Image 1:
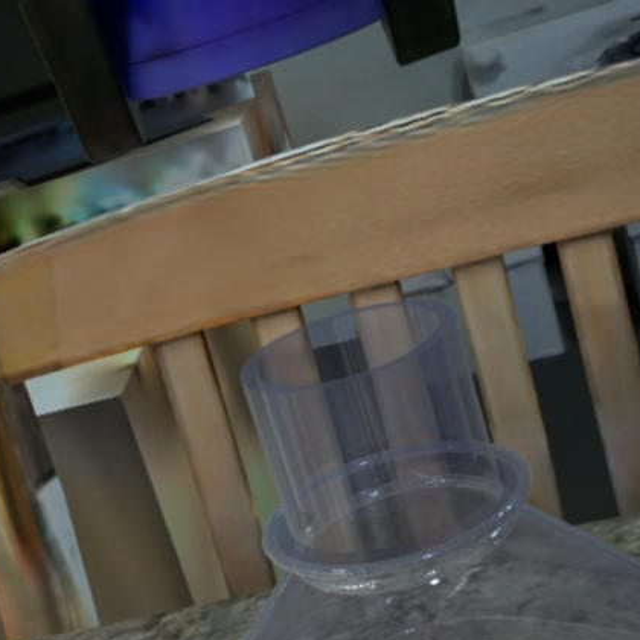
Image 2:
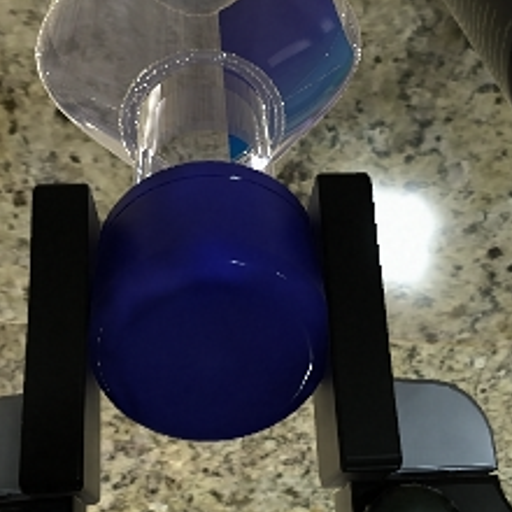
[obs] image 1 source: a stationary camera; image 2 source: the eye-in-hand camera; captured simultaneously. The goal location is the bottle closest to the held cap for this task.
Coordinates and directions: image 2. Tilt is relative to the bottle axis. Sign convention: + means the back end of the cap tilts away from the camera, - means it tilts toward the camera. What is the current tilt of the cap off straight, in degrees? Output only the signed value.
-2
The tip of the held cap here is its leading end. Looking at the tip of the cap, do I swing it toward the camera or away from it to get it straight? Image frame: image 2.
Toward
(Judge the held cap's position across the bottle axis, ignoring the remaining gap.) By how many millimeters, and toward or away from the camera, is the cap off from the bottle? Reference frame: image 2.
9.4 mm toward the camera.
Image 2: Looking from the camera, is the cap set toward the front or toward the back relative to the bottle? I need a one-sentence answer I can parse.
It is set toward the front.
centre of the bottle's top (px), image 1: [345, 344]
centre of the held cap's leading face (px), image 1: [258, 54]
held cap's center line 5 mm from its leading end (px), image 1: [245, 11]
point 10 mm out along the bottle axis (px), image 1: [321, 263]
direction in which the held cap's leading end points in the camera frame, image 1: [0.32, 0.90, 0.28]
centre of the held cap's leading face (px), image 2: [208, 254]
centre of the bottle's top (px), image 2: [204, 182]
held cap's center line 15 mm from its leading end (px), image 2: [210, 323]
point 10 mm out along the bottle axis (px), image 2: [206, 215]
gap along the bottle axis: 33.0 mm
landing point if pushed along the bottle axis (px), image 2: [203, 136]
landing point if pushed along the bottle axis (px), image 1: [338, 320]
